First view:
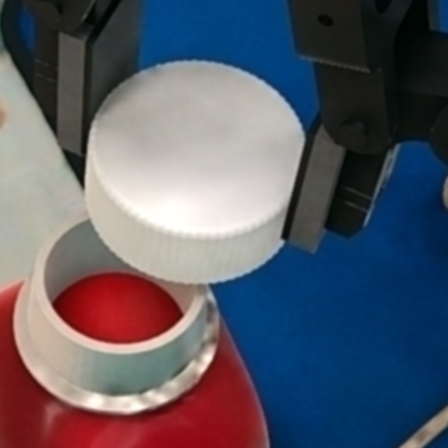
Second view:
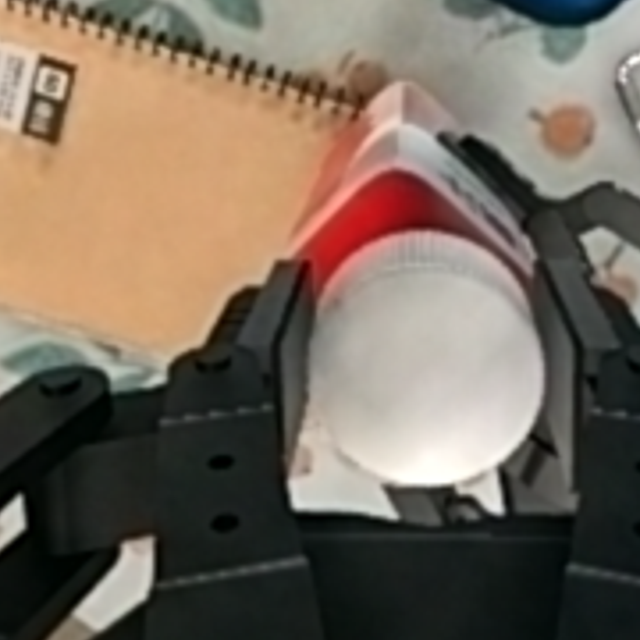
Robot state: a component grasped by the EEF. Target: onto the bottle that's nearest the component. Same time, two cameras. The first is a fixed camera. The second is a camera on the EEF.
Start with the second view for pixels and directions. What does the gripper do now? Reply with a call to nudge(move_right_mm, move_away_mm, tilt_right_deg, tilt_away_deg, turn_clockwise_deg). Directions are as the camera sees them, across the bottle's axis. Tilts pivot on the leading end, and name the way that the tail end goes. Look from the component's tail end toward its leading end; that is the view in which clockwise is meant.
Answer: nudge(-5.2, 19.5, 0, 1, 0)
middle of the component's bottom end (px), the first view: (191, 194)
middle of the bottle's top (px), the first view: (120, 277)
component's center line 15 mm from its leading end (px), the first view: (198, 148)
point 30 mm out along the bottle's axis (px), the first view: (128, 190)
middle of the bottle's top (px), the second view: (396, 411)
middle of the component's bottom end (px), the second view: (423, 335)
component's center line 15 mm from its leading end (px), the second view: (424, 374)
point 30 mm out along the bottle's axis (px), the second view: (393, 512)
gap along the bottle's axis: 0.0063 m
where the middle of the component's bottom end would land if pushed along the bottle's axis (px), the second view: (423, 320)
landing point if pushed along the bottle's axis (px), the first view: (188, 211)
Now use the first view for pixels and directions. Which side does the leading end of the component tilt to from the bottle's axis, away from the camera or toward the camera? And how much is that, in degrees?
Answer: toward, 1.1 deg
